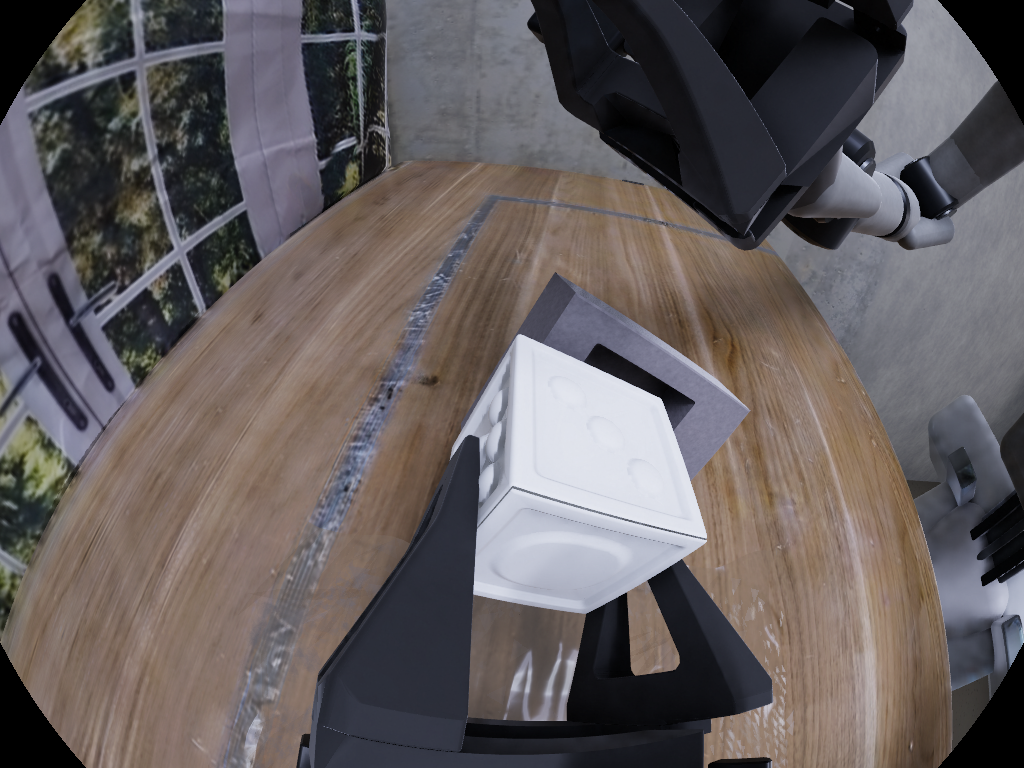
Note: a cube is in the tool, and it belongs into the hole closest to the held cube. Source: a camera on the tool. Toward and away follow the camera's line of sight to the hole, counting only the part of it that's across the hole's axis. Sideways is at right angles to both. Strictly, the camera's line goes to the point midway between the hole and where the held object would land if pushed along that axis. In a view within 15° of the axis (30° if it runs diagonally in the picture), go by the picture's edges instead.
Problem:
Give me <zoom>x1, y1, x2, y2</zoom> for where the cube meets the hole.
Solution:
<zoom>160, 170, 700, 710</zoom>
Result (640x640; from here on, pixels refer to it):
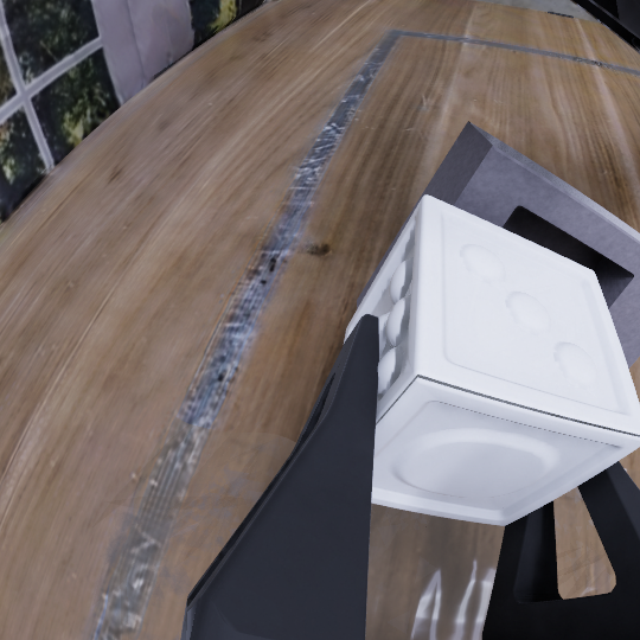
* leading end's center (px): [465, 301]
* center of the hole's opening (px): [533, 309]
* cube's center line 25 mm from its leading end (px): [469, 371]
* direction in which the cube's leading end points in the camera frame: [0.03, -0.62, 0.78]
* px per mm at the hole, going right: 3.1
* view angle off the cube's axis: 44°
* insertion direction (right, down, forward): [-0.13, -0.48, 0.87]
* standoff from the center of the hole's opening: 9.2 mm
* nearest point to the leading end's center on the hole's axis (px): [542, 326]
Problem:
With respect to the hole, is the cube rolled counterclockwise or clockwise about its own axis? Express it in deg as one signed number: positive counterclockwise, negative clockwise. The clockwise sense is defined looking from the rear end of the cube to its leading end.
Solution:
5
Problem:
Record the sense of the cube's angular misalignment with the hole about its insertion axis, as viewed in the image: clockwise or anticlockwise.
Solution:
anticlockwise
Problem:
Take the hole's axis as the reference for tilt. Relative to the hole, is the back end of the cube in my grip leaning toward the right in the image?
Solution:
No
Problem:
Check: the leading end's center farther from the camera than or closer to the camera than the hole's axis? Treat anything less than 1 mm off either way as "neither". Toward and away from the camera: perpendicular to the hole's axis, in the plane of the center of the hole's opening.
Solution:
closer
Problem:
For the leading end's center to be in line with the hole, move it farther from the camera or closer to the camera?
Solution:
farther
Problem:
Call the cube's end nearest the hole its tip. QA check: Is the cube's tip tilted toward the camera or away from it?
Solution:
The tip is tilted 5° toward the camera.
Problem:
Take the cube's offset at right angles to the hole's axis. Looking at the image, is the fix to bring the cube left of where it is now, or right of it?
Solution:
The fix is to bring it right.
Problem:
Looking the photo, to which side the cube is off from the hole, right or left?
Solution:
Left
